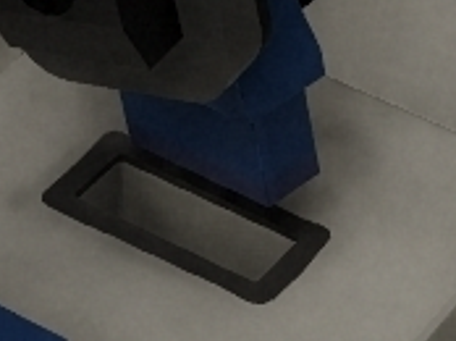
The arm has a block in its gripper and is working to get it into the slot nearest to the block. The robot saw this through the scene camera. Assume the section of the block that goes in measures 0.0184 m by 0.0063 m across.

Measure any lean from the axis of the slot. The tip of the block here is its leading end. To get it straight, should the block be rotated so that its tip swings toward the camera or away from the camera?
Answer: Away from the camera
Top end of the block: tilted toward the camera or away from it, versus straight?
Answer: Away
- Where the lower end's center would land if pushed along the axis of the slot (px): (222, 182)
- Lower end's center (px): (223, 156)
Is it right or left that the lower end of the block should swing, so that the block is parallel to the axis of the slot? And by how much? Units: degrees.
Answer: Left, 12°
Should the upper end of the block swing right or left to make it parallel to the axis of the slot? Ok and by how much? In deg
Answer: Right, 12°
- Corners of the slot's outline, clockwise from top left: (71, 195), (120, 151), (302, 236), (256, 284)
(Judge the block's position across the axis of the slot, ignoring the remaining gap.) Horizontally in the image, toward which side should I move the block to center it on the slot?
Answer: The left.
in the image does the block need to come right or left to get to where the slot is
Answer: left
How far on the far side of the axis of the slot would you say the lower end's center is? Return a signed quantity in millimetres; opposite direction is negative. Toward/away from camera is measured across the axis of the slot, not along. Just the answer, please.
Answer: 4.7
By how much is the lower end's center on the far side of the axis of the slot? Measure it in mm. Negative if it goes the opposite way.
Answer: 4.7
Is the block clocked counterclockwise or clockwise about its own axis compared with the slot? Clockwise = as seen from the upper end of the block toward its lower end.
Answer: Clockwise
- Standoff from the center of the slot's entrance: 3.0 mm
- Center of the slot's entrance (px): (186, 215)
